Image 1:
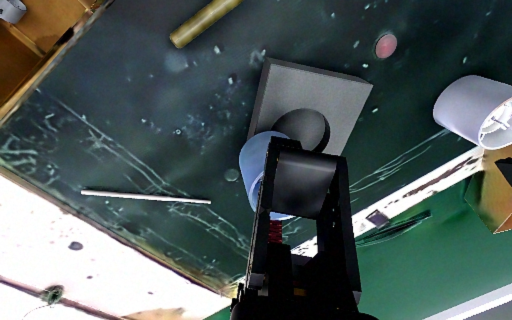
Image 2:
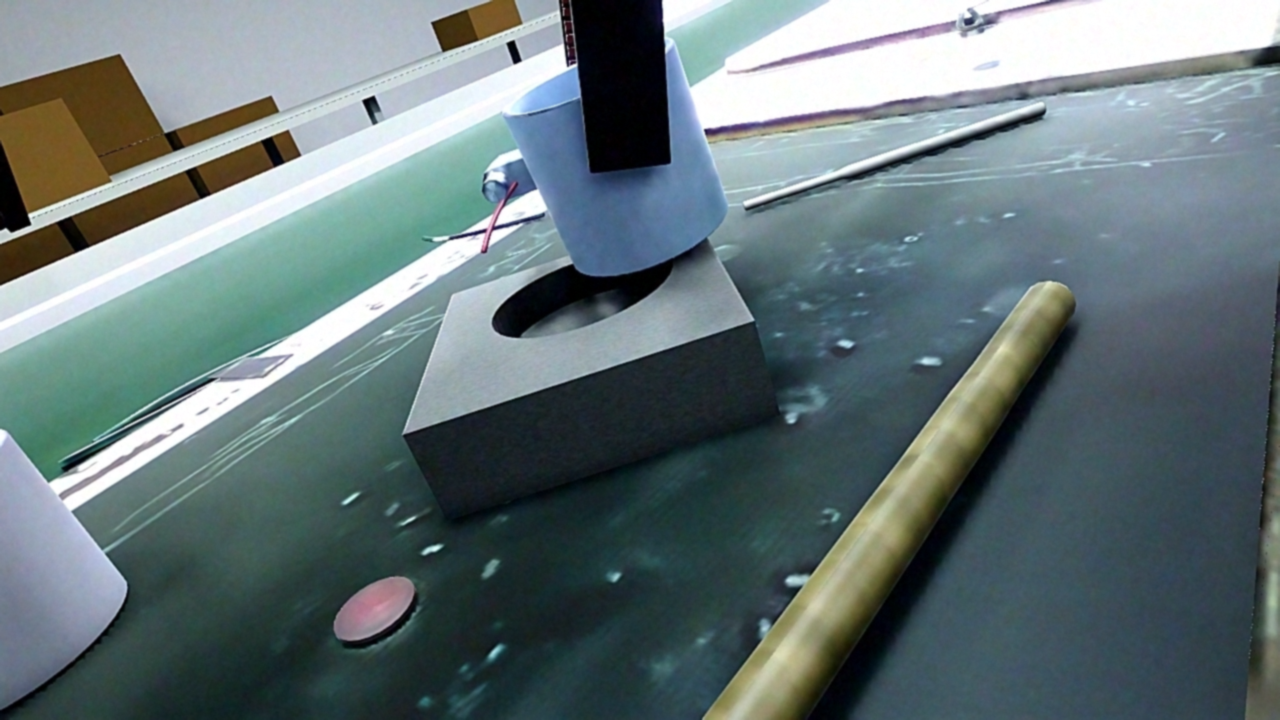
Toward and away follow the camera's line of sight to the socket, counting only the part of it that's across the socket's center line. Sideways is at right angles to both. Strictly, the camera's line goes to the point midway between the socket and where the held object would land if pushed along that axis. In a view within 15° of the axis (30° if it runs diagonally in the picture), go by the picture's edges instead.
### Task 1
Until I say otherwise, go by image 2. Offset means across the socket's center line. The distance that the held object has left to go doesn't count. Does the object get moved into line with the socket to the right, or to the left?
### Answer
left
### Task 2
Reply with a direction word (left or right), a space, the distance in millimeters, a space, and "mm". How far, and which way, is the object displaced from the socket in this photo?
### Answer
right 27.3 mm
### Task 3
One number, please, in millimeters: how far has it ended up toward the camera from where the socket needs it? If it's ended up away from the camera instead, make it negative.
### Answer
-21.8 mm
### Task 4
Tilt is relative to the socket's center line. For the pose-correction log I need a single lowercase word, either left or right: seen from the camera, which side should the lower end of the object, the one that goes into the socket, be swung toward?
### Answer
left
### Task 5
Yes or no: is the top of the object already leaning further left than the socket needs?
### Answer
yes
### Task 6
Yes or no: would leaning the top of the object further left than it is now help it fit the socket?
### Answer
no
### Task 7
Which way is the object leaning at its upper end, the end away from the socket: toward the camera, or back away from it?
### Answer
Toward the camera
